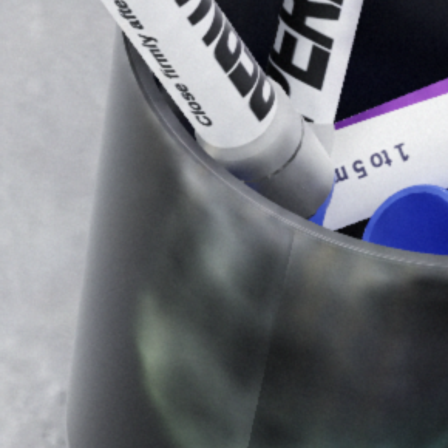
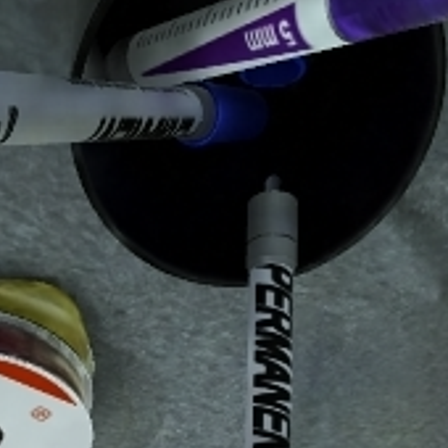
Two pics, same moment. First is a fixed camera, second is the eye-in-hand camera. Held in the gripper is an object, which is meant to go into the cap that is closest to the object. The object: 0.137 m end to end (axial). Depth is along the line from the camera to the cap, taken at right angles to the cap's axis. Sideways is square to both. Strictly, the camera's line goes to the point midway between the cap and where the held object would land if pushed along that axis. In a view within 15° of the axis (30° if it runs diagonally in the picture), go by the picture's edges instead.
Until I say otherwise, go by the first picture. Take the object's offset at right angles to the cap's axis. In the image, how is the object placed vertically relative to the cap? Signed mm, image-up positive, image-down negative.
-5 mm

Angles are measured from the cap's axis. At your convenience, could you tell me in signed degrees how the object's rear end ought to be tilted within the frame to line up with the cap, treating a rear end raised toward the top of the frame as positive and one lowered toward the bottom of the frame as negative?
-12°

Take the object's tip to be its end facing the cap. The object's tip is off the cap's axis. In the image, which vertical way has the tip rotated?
Down
